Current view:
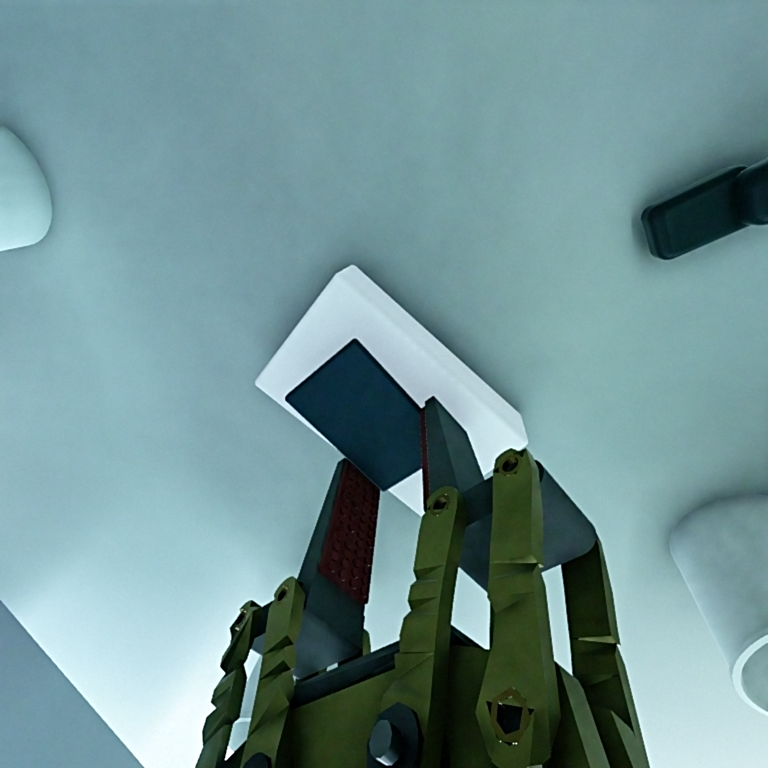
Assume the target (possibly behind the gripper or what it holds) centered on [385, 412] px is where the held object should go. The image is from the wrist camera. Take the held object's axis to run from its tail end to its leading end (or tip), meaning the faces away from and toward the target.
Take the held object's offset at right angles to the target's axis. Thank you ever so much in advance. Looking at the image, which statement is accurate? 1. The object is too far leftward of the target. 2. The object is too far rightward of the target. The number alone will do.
1
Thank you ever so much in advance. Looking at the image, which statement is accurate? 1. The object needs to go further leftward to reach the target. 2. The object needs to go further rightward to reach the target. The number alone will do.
2
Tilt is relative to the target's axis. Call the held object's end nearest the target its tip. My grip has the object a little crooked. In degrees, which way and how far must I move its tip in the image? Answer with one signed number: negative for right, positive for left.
-6°
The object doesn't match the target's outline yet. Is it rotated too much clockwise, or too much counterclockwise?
It's rotated too much clockwise.
